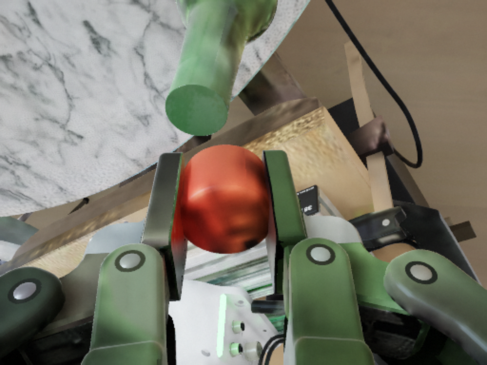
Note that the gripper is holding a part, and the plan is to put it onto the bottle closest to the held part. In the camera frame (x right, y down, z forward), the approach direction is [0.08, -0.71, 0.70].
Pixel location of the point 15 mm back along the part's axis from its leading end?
(226, 215)

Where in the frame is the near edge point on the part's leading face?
(233, 144)

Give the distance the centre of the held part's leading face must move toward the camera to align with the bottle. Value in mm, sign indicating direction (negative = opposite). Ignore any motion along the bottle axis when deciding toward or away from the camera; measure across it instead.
0

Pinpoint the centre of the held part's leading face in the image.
(225, 180)

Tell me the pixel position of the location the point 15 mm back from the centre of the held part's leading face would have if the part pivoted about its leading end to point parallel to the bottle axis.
(219, 219)

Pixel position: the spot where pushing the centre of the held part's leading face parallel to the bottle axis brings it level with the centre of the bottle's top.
(235, 120)

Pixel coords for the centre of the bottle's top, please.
(196, 111)

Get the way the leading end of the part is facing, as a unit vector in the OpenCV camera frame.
[-0.05, -0.62, 0.78]

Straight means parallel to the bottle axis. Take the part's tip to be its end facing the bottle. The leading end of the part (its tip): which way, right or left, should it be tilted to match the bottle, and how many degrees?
Right, 6°

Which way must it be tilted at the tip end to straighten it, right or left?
right

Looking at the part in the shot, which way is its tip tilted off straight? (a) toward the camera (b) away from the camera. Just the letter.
b

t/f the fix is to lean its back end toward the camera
false
